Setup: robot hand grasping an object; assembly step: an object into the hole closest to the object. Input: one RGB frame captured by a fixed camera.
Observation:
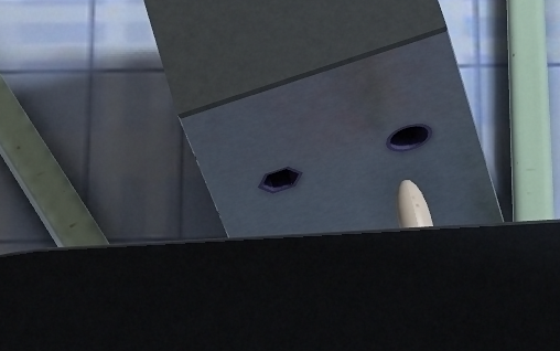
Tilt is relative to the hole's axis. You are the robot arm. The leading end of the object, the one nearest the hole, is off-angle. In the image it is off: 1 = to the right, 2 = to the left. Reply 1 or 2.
1

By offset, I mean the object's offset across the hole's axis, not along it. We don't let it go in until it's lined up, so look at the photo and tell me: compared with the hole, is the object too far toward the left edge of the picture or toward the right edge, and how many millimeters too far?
Toward the left edge, 2.8 mm

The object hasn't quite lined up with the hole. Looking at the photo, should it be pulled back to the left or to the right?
It should be pulled back to the right.

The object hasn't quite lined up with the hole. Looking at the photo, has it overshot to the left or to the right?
It has overshot to the left.

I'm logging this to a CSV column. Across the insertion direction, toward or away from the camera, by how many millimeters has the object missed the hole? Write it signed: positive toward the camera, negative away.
-2.1

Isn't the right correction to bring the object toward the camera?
Yes

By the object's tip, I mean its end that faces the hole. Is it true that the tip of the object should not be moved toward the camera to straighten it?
Yes
